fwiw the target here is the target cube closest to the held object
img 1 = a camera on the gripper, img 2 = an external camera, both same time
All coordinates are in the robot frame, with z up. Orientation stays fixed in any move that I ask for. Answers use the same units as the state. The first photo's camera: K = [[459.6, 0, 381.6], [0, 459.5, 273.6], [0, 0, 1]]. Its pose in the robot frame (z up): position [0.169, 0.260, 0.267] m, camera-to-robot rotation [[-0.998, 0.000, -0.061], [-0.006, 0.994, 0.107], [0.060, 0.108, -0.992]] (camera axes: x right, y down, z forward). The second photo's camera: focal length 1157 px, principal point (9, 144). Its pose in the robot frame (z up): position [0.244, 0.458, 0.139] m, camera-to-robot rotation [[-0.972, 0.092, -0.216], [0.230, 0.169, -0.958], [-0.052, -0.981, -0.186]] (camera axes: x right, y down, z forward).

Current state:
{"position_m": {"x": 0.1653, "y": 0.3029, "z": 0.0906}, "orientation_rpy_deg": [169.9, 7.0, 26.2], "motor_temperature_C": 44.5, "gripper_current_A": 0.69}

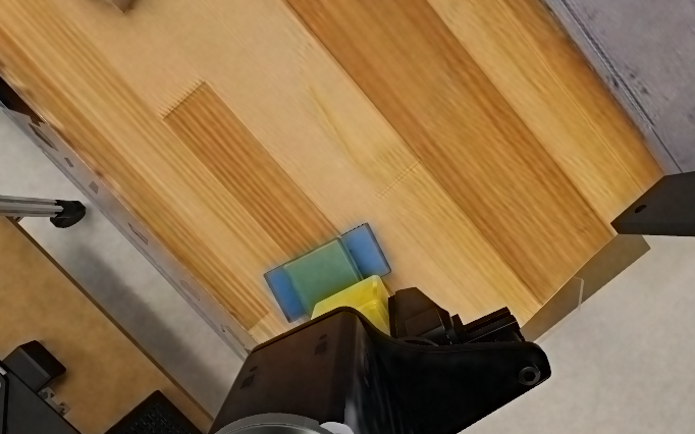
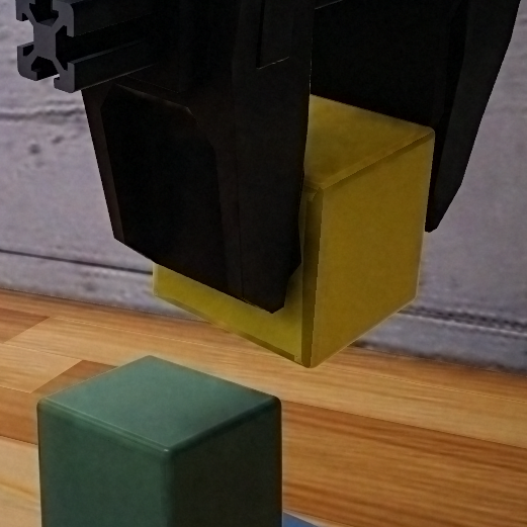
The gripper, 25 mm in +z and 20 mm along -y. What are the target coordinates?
{"x": 0.1653, "y": 0.2829, "z": 0.1156}
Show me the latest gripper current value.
0.69 A
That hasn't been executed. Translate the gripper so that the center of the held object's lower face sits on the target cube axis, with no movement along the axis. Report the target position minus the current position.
{"x": 0.0163, "y": -0.0135, "z": 0.0000}
